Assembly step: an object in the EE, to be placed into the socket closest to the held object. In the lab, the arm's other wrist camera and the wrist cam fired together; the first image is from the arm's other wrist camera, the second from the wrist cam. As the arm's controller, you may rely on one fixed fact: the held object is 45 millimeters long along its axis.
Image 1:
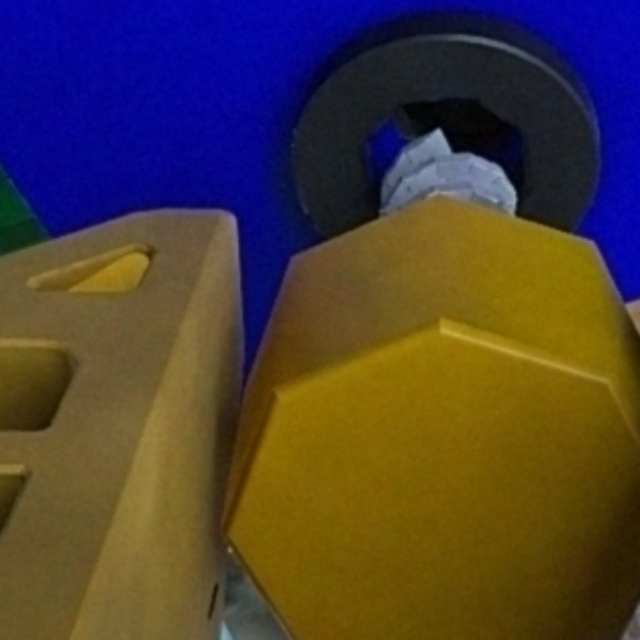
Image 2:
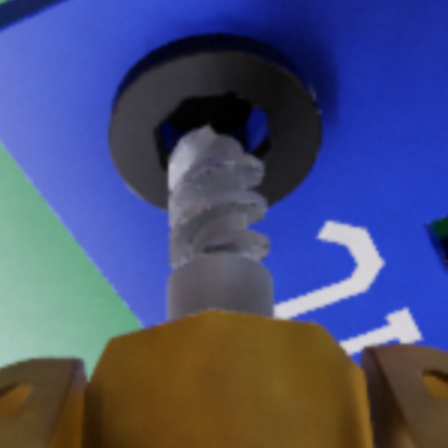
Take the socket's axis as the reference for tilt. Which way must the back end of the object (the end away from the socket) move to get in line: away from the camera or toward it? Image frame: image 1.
Away from the camera
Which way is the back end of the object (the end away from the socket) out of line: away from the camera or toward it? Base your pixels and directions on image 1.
Toward it
